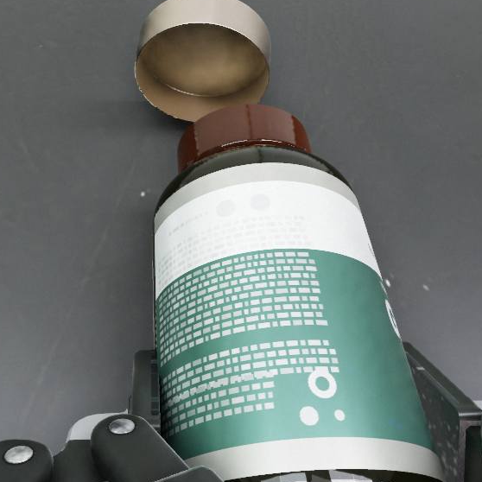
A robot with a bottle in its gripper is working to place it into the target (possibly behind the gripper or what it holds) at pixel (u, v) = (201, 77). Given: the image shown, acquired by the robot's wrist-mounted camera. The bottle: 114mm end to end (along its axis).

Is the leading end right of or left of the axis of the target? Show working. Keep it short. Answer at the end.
Leading end at (242, 151), target at (201, 77)
Gap along the axis ≈ 35.9 mm
Pushed straight in, it lands at (244, 80)
Its miss has a component of 43.1 px right
Scale that way ≈ 2.58 px/mm
Offset = 43.1 / 2.58 = 16.7 mm
=> right
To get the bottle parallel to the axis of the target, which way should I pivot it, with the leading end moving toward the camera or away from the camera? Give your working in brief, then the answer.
Leading end at (242, 151)
50 mm back along its center line: (262, 280)
If it were straight, that would be at (238, 282)
The difference has a component of 2.5 px toward the camera
At about 1.62 px/mm, that's 2.5 / 1.62 = 1.5 mm
Its rear end leans asin(1.5 / 50) = 2° that way, so its leading end points away from the camera
=> toward
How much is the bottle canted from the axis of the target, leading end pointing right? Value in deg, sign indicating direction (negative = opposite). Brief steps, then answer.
Leading end at (242, 151)
50 mm back along its center line: (262, 280)
If it were straight, that would be at (238, 282)
The difference has a component of 24.0 px right
At about 3.47 px/mm, that's 24.0 / 3.47 = 6.9 mm
Its rear end leans asin(6.9 / 50) = 8° that way, so its leading end points left
=> -8
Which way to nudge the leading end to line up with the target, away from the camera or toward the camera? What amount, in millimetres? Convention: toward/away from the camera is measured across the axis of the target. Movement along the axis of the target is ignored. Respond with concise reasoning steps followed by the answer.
Leading end at (242, 151), target at (201, 77)
Gap along the axis ≈ 35.9 mm
Pushed straight in, it lands at (244, 80)
Its miss has a component of 1.1 px away from the camera
Scale that way ≈ 1.9 px/mm
Offset = 1.1 / 1.9 = 0.6 mm
=> toward, 0.6 mm
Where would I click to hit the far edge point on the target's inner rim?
(200, 122)
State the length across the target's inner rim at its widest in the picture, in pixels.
132 px
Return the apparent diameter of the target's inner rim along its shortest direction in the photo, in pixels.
97 px
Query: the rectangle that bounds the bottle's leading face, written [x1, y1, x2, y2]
[176, 104, 307, 191]
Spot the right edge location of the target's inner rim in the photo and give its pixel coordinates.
(268, 80)
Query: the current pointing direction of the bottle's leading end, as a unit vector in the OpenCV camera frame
[-0.03, -0.75, 0.66]
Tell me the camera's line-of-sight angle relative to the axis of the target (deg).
43°
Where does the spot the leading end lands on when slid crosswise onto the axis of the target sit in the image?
(194, 147)
